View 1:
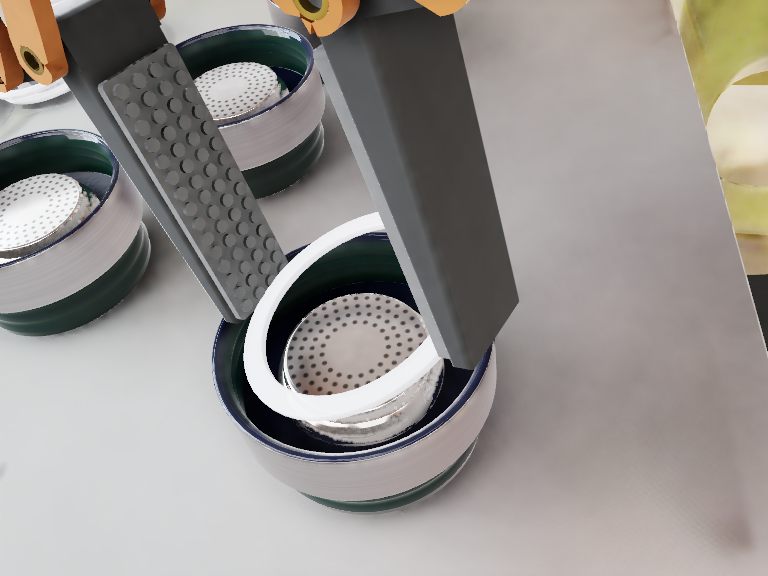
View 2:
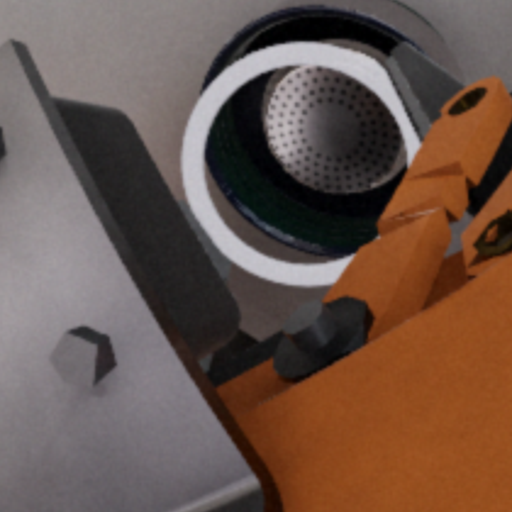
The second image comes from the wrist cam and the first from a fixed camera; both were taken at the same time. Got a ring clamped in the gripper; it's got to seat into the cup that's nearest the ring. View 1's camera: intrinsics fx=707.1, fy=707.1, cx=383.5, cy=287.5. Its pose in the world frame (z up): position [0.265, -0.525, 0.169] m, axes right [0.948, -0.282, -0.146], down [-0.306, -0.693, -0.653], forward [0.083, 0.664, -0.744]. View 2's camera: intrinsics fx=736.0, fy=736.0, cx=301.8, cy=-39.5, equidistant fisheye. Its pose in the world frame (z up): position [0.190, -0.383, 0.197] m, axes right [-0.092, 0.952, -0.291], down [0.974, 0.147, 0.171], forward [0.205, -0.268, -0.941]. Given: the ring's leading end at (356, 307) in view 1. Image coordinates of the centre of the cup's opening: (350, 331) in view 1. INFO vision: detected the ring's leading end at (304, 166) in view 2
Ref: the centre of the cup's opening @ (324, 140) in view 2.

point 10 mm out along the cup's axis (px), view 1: (342, 305)
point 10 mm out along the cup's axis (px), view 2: (313, 157)
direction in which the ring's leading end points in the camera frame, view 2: [0.13, 0.10, 0.99]
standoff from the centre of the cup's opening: 9.9 mm
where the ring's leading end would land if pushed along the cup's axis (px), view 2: (316, 149)
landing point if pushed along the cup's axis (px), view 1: (363, 333)
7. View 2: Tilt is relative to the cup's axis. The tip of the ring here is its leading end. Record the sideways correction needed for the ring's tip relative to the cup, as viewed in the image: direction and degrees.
Right, 9°
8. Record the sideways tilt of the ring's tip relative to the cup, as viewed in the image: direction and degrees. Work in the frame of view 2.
Left, 9°
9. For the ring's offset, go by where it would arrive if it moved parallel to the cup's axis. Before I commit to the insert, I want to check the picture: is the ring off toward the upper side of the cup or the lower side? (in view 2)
It's off toward the lower side in the picture.
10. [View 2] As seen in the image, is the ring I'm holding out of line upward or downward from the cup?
downward
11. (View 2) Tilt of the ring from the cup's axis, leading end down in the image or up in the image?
down
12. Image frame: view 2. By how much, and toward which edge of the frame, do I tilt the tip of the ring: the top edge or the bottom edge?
16° toward the top edge
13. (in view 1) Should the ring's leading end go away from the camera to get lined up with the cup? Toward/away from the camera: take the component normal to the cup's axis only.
yes
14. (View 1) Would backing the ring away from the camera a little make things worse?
No
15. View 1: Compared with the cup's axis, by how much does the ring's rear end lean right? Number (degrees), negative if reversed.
-17
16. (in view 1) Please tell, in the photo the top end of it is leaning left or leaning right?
left
